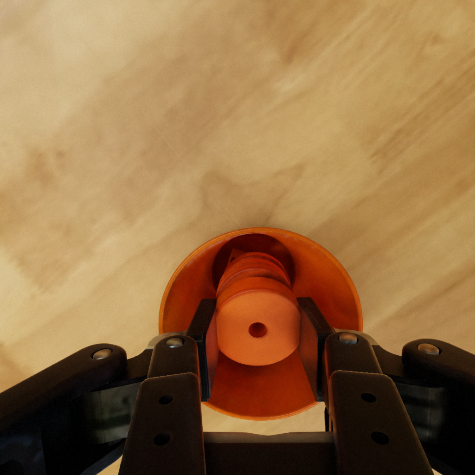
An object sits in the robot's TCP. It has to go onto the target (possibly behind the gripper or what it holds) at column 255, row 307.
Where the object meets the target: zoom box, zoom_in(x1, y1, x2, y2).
zoom_in(190, 250, 320, 380)
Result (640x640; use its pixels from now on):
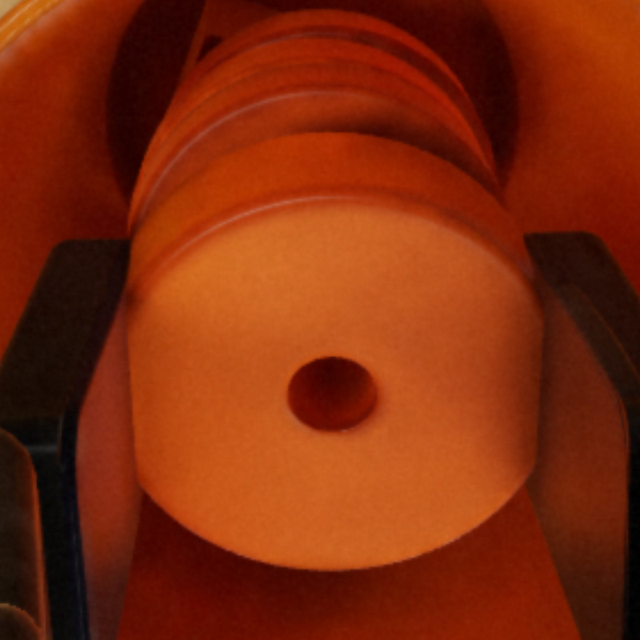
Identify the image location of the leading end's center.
(325, 318)
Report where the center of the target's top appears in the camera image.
(321, 285)
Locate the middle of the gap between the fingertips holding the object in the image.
(328, 338)
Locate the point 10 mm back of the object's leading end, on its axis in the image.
(330, 393)
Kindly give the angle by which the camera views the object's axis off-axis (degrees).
36
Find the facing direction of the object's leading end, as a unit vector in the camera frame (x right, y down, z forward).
[0.02, -0.37, 0.93]
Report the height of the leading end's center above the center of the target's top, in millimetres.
7
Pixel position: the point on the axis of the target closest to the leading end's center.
(324, 317)
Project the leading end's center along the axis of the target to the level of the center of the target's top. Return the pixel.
(322, 285)
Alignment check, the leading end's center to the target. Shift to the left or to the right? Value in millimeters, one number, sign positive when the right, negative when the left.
0
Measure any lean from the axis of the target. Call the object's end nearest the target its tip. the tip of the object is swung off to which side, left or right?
right
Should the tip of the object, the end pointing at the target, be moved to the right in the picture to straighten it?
No
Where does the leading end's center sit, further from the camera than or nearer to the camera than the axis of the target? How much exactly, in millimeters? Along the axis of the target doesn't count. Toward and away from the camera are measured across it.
0 mm
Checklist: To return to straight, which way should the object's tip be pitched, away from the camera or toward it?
The tip should be pitched 13° away from the camera.
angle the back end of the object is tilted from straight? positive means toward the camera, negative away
-13°
